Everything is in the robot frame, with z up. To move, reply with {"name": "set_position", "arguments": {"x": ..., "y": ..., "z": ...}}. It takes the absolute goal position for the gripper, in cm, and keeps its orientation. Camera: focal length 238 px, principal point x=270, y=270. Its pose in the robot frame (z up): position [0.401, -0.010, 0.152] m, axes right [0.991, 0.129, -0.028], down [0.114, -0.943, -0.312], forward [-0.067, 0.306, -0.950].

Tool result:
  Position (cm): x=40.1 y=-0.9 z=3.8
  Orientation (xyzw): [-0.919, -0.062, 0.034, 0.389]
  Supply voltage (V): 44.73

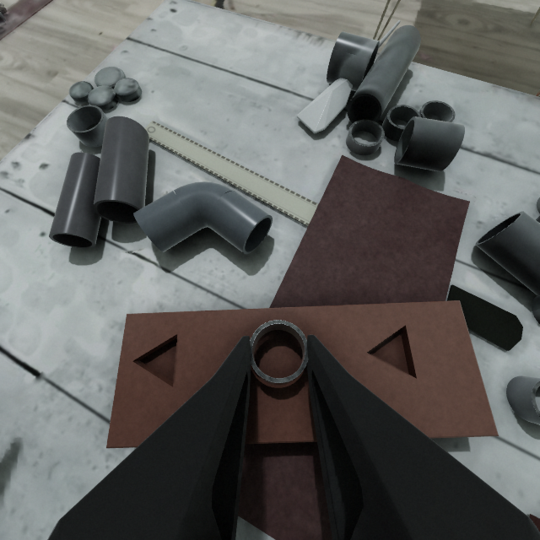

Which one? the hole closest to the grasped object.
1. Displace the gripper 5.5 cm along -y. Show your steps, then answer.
Now at x=40.1 y=-0.9 z=3.8
Move by x=0.0 y=-5.5 z=0.0
x: 40.1 + 0.0 = 40.1
y: -0.9 - 5.5 = -6.4
z: 3.8 + 0.0 = 3.8
Final answer: {"name": "set_position", "arguments": {"x": 40.1, "y": -6.4, "z": 3.8}}
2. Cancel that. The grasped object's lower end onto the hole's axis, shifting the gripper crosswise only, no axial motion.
{"name": "set_position", "arguments": {"x": 40.1, "y": -1.0, "z": 3.8}}
